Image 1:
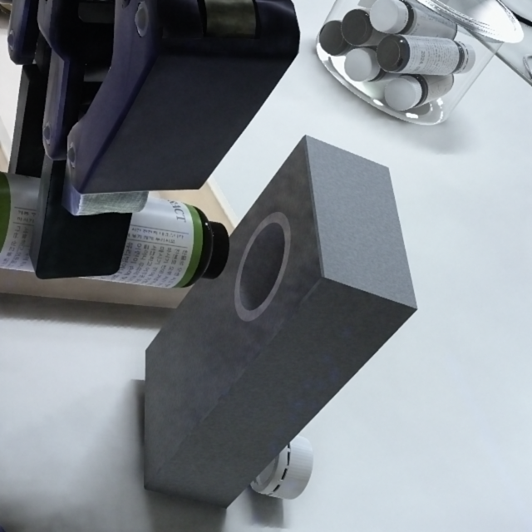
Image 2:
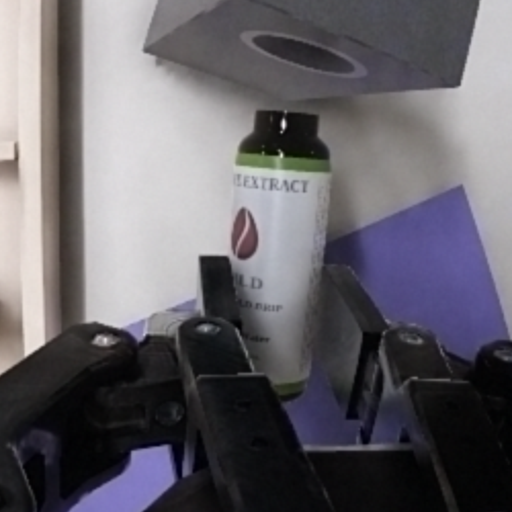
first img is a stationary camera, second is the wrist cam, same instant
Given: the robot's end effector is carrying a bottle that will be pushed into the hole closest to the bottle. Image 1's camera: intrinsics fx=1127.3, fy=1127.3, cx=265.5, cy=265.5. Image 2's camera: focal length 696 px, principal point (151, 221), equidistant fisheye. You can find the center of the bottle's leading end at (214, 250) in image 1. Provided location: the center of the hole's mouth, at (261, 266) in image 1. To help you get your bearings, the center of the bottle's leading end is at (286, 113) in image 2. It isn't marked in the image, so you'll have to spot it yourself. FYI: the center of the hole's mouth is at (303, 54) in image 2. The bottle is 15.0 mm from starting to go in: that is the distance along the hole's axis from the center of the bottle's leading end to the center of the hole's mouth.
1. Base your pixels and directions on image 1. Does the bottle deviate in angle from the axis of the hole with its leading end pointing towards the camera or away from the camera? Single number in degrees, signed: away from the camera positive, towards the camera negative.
10

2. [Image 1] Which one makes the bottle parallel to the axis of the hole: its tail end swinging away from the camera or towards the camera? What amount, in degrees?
away, 10 degrees

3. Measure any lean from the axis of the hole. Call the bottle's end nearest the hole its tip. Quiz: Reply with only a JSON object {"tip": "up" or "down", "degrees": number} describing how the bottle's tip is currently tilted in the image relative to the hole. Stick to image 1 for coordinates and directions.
{"tip": "up", "degrees": 9}

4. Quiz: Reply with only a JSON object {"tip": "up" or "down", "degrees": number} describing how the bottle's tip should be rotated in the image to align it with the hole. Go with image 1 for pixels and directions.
{"tip": "down", "degrees": 9}
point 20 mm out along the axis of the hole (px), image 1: (198, 245)
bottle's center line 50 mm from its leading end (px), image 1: (45, 226)
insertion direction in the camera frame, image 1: [0.87, 0.29, 0.39]
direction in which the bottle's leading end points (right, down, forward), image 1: [0.83, 0.12, 0.54]
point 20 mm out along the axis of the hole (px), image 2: (280, 132)
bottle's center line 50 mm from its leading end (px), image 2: (269, 315)
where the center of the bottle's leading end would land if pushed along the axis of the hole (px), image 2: (303, 55)
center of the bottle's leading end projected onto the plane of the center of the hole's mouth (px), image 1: (261, 266)
